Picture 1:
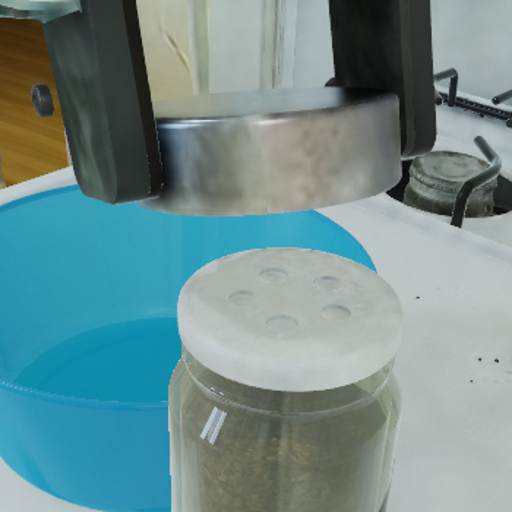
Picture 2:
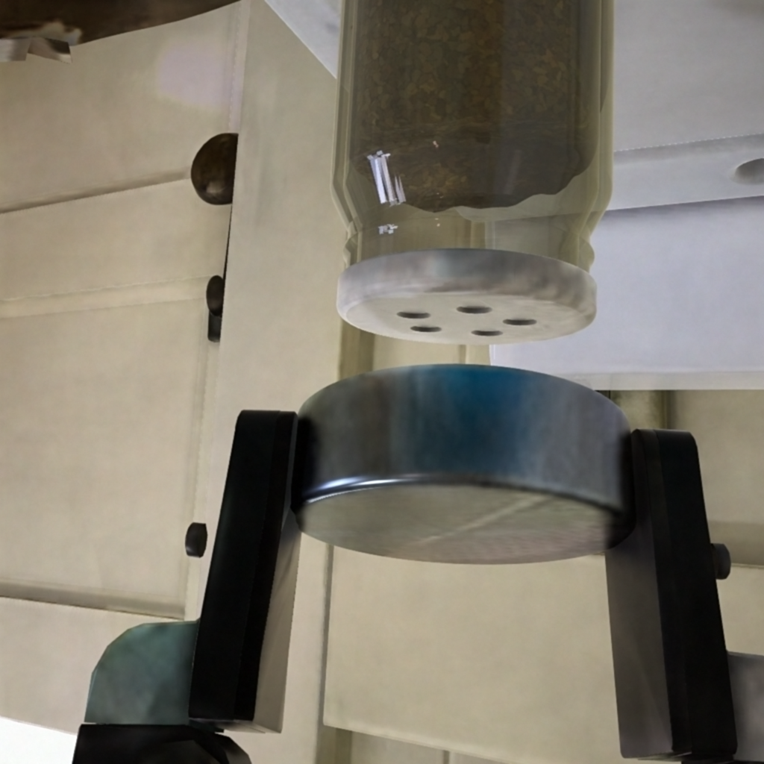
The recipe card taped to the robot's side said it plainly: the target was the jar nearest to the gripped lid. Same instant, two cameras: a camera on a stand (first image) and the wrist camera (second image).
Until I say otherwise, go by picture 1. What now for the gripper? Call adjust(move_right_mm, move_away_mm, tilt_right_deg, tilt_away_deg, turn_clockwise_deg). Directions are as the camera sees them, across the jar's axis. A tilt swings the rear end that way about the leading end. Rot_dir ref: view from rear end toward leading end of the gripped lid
adjust(5.0, -7.2, 8, -13, 0)
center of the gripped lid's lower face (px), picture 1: (268, 186)
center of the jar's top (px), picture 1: (292, 297)
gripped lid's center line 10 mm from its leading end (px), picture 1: (262, 125)
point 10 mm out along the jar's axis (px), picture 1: (295, 246)
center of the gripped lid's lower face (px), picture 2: (459, 430)
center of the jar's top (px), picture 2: (464, 321)
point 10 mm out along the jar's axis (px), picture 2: (461, 387)
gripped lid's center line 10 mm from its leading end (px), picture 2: (457, 501)
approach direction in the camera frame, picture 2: [0.05, -0.99, 0.14]
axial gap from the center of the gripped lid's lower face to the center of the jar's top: 17.1 mm
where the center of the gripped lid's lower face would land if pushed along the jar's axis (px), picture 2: (464, 308)
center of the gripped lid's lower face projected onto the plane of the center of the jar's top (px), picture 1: (265, 275)
